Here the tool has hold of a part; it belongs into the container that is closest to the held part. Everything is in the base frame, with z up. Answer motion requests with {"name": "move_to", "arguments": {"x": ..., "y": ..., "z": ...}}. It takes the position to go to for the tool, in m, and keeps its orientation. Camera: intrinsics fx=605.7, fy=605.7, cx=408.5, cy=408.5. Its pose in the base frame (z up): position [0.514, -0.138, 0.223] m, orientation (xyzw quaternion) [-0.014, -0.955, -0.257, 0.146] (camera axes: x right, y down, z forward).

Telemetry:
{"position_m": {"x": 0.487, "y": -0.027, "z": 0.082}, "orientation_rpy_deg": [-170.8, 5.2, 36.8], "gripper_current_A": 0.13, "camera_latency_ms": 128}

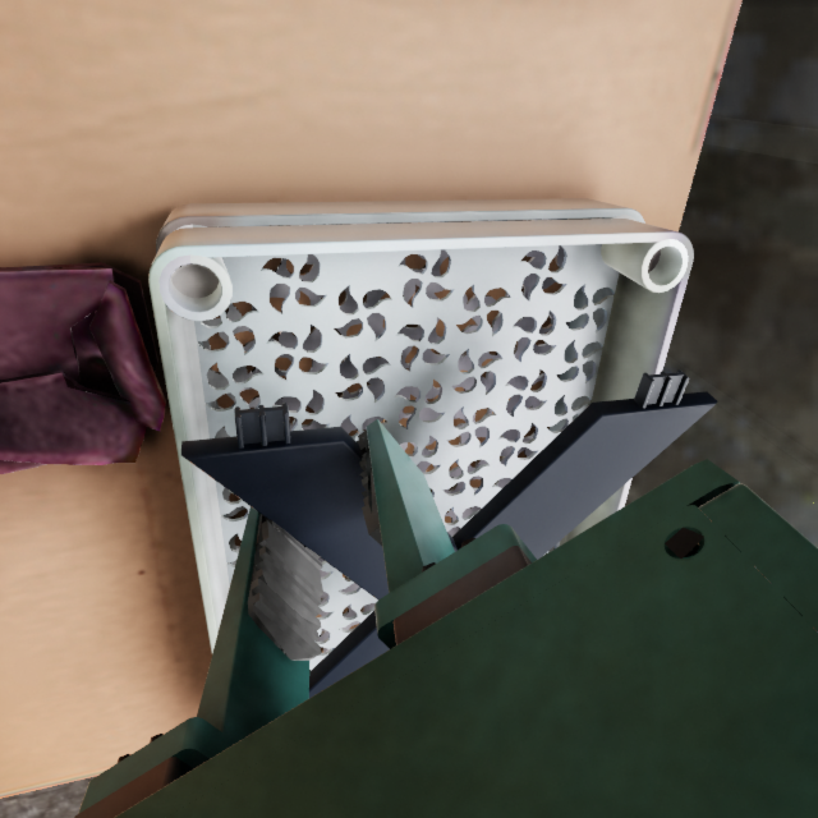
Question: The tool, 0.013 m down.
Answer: {"name": "move_to", "arguments": {"x": 0.487, "y": -0.027, "z": 0.069}}
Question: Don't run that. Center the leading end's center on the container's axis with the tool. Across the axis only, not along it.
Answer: {"name": "move_to", "arguments": {"x": 0.483, "y": 0.000, "z": 0.082}}
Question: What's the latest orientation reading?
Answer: [-170.8, 5.2, 36.8]
